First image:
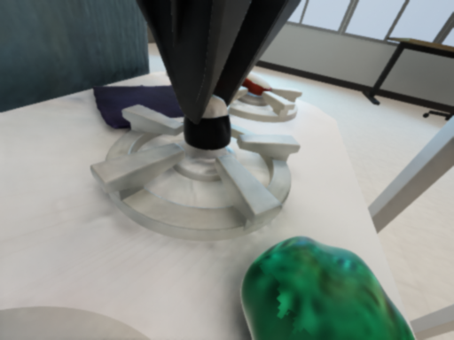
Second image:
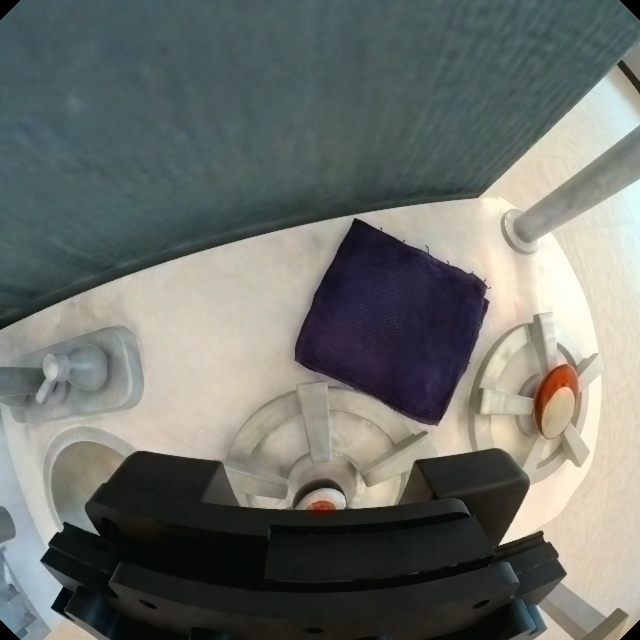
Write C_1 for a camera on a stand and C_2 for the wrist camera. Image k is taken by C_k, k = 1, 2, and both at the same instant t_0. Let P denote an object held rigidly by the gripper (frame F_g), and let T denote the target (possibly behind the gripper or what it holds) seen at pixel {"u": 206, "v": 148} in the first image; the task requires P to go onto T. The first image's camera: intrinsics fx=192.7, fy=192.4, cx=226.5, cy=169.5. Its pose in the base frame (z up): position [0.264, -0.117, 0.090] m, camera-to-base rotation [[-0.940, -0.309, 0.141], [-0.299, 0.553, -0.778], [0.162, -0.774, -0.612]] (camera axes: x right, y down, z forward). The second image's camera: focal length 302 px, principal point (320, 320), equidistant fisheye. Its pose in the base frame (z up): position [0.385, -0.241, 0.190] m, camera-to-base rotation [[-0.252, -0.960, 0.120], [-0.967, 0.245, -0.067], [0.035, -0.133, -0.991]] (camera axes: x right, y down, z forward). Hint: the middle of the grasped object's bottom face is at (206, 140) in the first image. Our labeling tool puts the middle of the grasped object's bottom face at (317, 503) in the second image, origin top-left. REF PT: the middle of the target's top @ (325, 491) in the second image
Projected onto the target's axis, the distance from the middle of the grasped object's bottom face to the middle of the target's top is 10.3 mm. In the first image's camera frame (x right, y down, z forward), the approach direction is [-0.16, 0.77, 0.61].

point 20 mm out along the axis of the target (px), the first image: (208, 123)
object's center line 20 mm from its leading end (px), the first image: (206, 110)
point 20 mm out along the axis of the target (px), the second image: (327, 505)
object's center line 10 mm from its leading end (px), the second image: (319, 508)
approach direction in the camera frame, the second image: [-0.04, 0.13, 0.99]
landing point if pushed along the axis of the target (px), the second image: (316, 495)
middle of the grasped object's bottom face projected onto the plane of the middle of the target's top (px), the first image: (204, 153)
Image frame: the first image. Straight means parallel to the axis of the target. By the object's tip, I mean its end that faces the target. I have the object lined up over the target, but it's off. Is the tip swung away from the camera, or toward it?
Toward the camera.
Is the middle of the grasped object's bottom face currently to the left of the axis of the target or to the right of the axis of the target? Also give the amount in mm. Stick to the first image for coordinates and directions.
0 mm
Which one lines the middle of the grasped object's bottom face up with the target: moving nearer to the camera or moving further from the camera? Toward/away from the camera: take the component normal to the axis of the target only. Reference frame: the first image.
further
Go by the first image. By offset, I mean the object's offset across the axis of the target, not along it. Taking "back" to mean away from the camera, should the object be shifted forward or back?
back
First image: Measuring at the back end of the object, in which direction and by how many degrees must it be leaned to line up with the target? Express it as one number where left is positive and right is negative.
-6°
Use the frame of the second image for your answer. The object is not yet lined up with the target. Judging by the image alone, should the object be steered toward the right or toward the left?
Toward the right
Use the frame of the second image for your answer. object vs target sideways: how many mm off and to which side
6 mm, left
